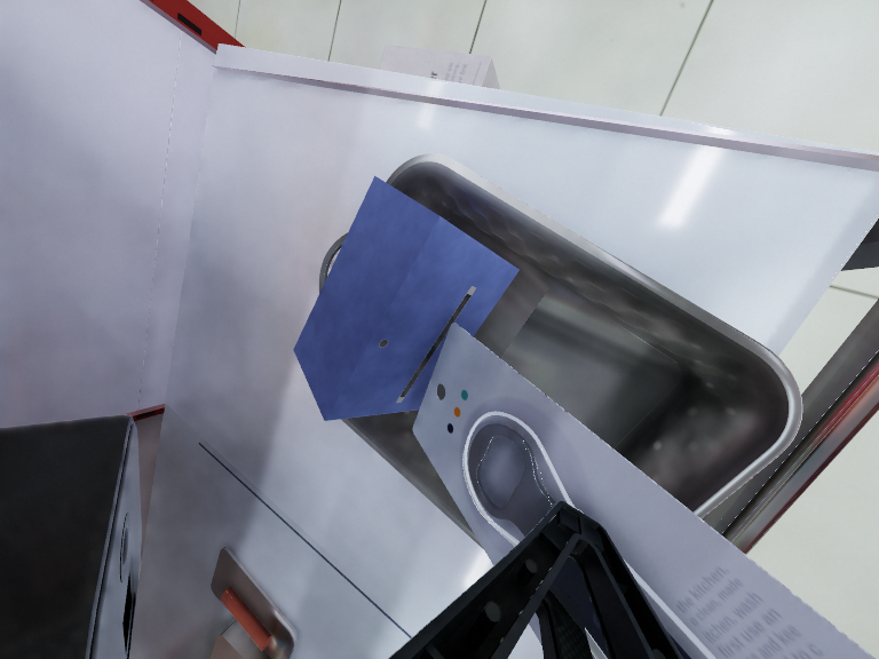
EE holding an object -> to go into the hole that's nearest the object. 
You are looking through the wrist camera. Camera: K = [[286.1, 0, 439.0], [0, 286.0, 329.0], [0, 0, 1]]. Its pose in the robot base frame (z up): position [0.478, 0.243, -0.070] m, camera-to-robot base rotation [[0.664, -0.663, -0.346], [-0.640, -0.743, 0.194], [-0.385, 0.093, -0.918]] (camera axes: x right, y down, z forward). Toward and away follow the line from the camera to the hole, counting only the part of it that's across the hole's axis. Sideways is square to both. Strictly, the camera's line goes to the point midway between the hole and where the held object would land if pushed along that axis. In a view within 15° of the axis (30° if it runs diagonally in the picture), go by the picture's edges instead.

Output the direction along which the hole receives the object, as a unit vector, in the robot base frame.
[-0.19, 0.91, -0.37]
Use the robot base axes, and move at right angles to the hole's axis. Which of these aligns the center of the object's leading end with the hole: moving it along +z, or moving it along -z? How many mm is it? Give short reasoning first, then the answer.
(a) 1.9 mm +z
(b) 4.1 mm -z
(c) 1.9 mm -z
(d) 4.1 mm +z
Move right ≈ 11.9 mm, along [0.90, 0.01, -0.44]
Move farther from the camera ≈ -1.4 mm, along [-0.40, -0.41, -0.82]
z: 11.9 × -0.44 + -1.4 × -0.82 = -4.1 mm
Final answer: b
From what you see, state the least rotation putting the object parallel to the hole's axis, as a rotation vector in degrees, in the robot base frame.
[11, 0, -6]
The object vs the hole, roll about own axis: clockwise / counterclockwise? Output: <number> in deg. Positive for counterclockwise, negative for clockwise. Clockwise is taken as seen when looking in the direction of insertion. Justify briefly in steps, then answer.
Across its leading end, its midline runs from (412, 429) to (452, 321)
Matched to the hole, that would run from (403, 430) to (461, 323)
So it's rolled about 10° counterclockwise
Final answer: 10
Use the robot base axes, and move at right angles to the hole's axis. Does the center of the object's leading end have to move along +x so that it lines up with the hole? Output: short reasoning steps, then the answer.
Move right ≈ 11.9 mm, along [0.90, 0.01, -0.44]
Move farther from the camera ≈ -1.4 mm, along [-0.40, -0.41, -0.82]
x: 11.9 × 0.9 + -1.4 × -0.4 = 11.3 mm
Final answer: Yes
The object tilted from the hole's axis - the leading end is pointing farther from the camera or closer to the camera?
Farther
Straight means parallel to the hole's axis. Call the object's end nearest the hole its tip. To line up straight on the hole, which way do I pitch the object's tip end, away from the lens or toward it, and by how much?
Toward the lens, 13°
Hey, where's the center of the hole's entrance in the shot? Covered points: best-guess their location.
(433, 349)
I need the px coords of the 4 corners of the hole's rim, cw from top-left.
(466, 293), (471, 295), (404, 397), (399, 397)
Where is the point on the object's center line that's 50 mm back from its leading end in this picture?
(487, 448)
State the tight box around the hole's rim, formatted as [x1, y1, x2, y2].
[399, 293, 471, 397]
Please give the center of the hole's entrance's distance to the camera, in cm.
16.5 cm
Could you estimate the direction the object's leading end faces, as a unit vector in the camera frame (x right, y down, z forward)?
[-0.50, -0.45, 0.74]
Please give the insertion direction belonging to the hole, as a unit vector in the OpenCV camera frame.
[-0.57, -0.58, 0.58]
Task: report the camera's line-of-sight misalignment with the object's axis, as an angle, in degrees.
48 deg
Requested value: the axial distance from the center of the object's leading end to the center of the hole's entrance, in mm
13.2 mm
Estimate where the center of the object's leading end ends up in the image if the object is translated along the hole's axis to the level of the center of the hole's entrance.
(418, 363)
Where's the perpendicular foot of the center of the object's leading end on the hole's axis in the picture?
(446, 364)
